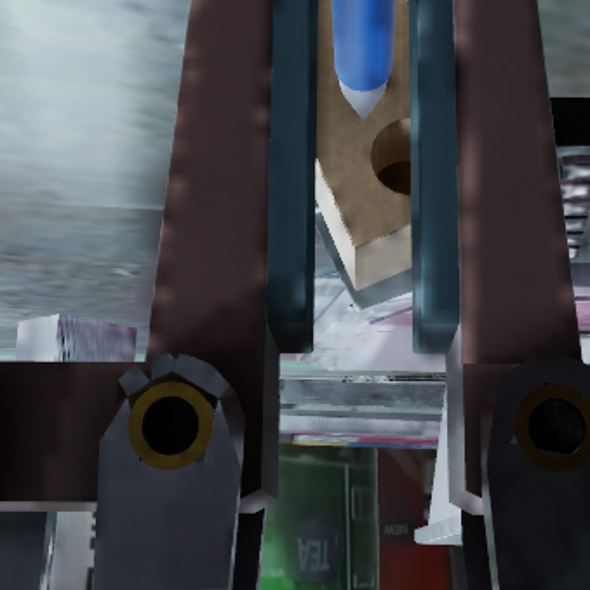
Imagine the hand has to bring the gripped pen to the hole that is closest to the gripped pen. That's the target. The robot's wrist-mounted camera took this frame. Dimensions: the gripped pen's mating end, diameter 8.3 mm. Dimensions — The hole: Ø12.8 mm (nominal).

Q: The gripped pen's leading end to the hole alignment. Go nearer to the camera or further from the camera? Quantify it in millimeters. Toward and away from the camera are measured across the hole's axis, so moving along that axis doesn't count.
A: nearer, 4.5 mm
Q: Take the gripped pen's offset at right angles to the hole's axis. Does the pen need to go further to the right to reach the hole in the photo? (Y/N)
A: Y
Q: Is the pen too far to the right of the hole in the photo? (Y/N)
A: N
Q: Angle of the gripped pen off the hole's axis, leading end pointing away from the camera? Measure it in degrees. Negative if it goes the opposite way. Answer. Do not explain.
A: -1.8
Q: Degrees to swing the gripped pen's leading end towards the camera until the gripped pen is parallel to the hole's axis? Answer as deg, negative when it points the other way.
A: -1.8
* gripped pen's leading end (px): (363,116)
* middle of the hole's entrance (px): (410,156)
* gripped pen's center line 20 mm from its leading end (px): (363,69)
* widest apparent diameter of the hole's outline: 80 px
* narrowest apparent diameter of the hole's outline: 76 px
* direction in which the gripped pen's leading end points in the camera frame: [0.02, 0.41, 0.91]
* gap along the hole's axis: 5.9 mm
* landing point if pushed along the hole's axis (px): (363,127)
